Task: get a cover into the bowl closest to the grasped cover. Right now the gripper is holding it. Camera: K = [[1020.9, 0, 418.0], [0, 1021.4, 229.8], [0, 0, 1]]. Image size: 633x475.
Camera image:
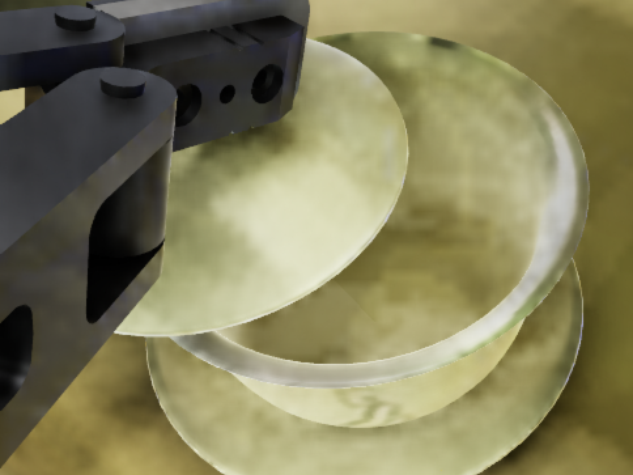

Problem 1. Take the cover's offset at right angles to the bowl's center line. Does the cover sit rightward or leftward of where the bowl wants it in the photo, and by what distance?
Leftward, 24.8 mm
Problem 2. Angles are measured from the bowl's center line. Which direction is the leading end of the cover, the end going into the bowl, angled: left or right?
right
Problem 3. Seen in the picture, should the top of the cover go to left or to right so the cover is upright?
right
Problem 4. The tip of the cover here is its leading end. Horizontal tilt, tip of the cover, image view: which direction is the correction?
Left
